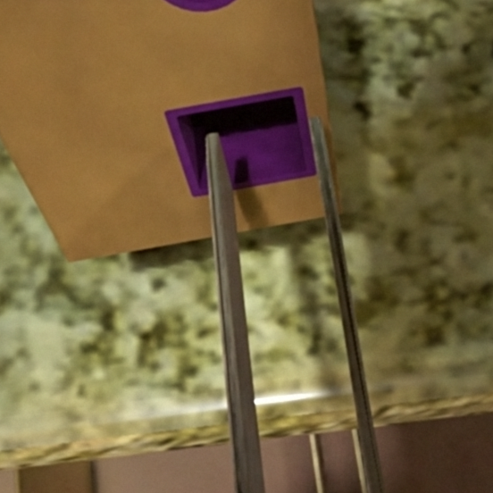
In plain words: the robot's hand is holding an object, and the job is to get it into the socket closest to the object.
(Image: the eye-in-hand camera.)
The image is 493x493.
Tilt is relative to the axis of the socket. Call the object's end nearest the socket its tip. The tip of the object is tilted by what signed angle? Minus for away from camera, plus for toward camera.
-4°
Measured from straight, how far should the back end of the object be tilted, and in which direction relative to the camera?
4°, away from the camera
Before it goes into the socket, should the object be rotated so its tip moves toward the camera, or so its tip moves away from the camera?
It should be rotated so its tip moves toward the camera.
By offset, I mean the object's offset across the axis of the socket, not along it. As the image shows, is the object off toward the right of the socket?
Yes
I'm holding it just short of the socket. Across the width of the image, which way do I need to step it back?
To the left.
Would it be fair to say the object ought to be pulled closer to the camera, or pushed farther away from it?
pushed
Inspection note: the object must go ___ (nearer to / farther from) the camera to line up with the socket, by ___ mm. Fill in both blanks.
Farther from, 4.3 mm
